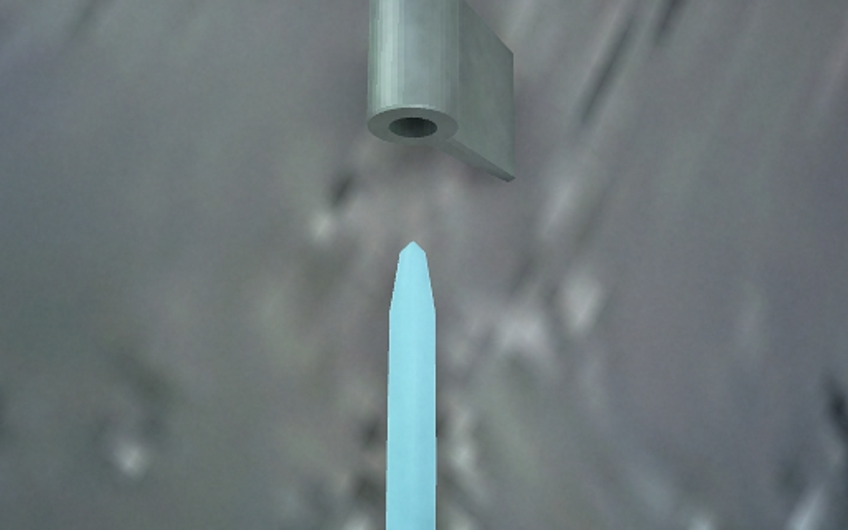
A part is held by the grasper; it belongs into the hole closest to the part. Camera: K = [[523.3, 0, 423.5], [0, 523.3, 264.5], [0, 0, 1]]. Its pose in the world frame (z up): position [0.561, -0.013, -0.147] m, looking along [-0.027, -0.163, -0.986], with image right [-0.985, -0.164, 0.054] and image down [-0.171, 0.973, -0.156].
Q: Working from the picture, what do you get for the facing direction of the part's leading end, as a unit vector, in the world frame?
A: [0.16, -0.98, 0.08]
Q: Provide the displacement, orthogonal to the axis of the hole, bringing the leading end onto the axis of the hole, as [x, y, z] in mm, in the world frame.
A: [0.4, 0.1, 3.6]
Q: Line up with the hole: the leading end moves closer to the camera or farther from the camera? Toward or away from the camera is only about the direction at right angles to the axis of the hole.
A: closer
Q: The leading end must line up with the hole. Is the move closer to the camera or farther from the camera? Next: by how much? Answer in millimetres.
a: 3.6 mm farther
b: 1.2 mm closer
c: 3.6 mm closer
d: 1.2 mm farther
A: c
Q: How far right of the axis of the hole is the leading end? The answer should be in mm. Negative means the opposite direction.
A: 0.3
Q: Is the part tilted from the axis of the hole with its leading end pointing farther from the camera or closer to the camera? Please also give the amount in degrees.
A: closer, 5°
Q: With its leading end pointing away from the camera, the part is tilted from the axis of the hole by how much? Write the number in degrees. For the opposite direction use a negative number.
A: -5
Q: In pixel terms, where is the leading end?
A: (412, 240)
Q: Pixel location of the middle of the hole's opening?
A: (412, 127)
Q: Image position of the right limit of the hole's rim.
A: (437, 128)
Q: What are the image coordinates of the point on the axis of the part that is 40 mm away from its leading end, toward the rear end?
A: (411, 468)
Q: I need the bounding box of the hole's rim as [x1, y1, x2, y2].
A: [388, 117, 437, 137]
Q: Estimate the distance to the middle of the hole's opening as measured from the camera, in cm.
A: 9.7 cm
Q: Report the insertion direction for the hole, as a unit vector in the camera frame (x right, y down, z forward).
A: [0.01, -0.99, 0.16]
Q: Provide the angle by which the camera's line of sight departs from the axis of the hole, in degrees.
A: 66°
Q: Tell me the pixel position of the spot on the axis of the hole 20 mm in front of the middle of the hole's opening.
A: (411, 237)
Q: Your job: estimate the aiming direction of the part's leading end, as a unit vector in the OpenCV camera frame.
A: [0.01, -1.00, 0.07]
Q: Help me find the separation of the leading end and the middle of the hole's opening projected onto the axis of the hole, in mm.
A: 19.8 mm
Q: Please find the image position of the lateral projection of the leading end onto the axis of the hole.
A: (411, 236)
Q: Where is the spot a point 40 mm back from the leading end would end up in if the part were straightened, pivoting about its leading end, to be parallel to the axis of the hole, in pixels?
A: (409, 473)
